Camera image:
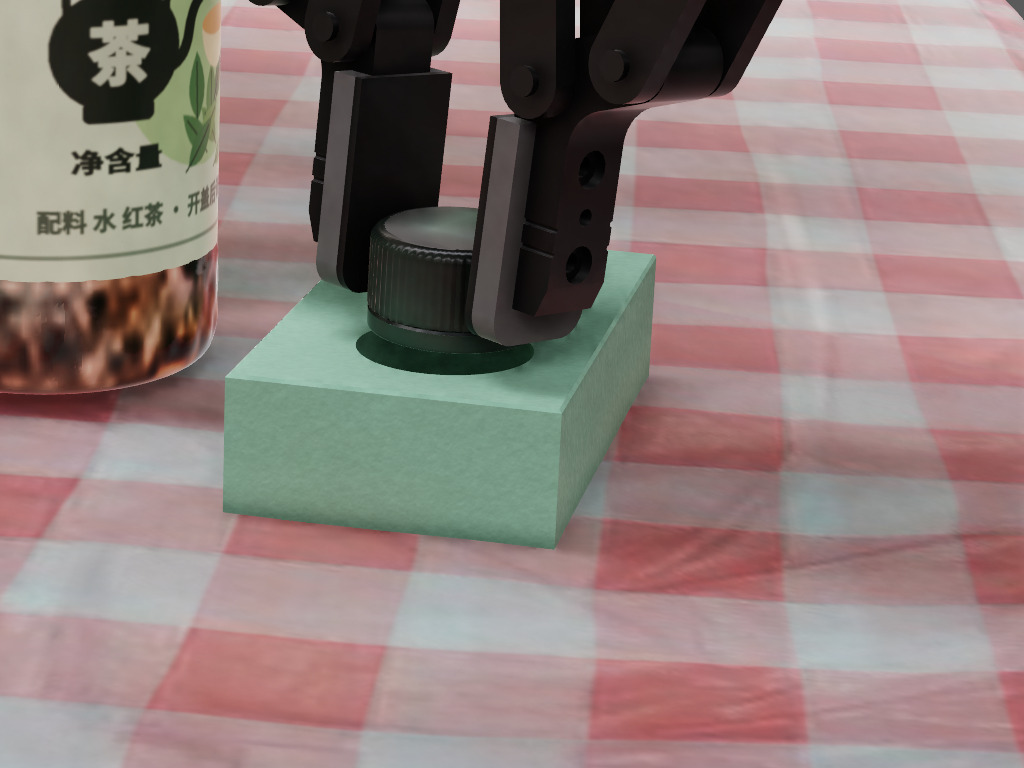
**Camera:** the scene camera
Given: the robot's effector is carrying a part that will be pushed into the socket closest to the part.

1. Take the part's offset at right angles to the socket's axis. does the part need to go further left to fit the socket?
yes

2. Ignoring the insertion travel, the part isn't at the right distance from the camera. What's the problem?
It's too far from the camera.

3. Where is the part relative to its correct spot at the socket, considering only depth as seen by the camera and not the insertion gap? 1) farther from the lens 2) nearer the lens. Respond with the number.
1
